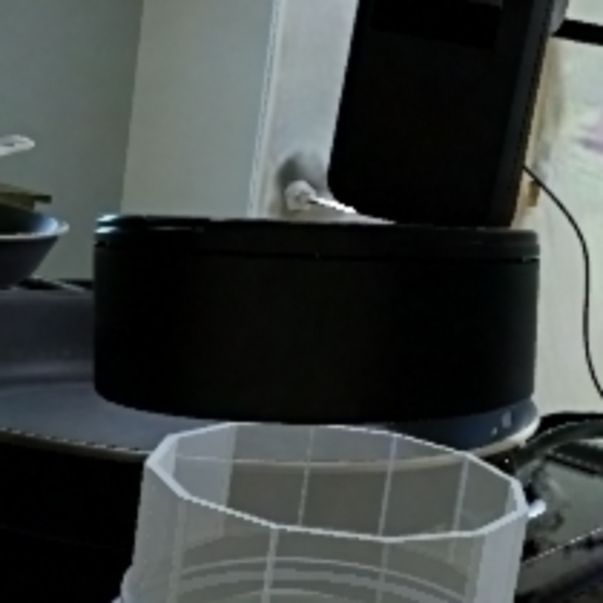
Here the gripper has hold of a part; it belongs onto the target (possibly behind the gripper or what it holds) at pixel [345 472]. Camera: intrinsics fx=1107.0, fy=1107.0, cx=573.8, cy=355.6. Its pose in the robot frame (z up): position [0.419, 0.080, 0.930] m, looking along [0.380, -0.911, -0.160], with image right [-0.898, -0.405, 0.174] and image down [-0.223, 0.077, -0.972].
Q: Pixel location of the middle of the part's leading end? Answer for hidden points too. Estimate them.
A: (323, 388)
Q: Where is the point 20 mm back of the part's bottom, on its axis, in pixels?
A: (325, 234)
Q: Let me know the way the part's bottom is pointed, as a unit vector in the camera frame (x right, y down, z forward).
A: [-0.04, 0.99, 0.12]
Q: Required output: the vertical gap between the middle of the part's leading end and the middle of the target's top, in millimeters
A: 10.3 mm
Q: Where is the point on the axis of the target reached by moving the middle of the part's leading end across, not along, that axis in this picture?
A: (356, 396)
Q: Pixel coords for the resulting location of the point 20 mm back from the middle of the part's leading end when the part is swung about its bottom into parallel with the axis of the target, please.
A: (344, 237)
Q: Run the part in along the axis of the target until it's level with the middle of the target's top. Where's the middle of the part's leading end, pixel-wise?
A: (312, 463)
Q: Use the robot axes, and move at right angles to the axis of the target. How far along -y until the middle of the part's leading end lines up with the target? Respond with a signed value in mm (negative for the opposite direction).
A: 0.4
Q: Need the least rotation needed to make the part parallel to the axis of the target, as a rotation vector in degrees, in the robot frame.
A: [1, -8, 0]
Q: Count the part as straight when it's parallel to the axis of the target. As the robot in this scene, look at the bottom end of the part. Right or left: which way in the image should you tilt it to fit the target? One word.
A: left
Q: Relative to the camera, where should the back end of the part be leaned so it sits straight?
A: Toward the camera
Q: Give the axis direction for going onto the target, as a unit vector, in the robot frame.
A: [0.00, 0.00, -1.00]
